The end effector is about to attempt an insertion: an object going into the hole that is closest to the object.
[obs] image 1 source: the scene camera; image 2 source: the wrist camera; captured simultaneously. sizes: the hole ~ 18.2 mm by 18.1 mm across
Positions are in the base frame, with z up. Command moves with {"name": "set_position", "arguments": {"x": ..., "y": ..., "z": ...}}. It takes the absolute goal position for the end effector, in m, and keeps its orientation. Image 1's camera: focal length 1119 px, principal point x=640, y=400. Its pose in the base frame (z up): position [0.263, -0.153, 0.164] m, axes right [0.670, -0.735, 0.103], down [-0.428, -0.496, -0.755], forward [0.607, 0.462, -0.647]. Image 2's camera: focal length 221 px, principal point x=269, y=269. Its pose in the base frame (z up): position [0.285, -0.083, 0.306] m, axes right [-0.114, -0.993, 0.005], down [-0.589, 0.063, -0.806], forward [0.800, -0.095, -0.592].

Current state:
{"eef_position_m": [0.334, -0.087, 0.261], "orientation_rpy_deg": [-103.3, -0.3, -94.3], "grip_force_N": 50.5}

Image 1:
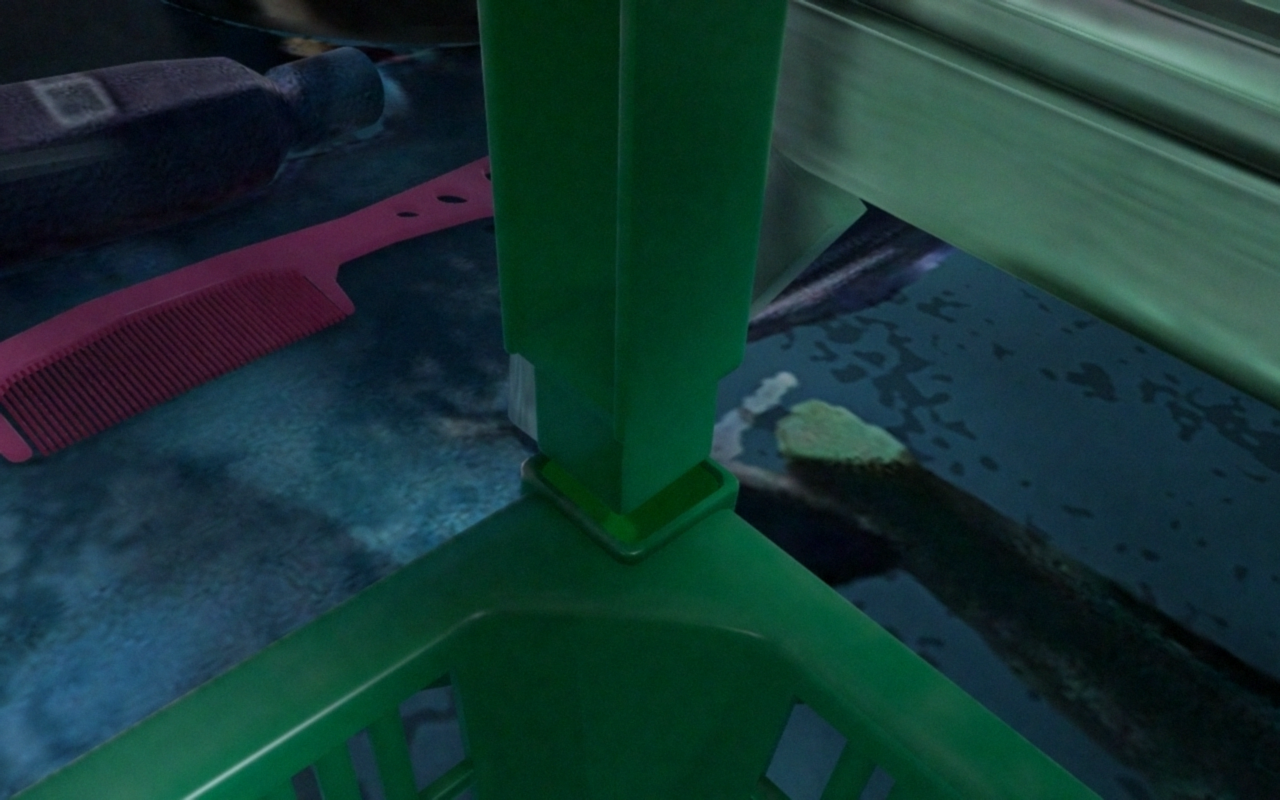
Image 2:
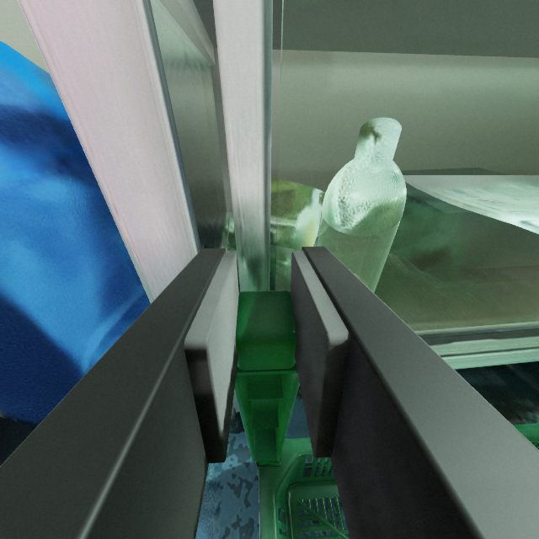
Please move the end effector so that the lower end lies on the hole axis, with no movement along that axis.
{"name": "set_position", "arguments": {"x": 0.333, "y": -0.089, "z": 0.261}}
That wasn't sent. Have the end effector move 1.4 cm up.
{"name": "set_position", "arguments": {"x": 0.334, "y": -0.087, "z": 0.275}}
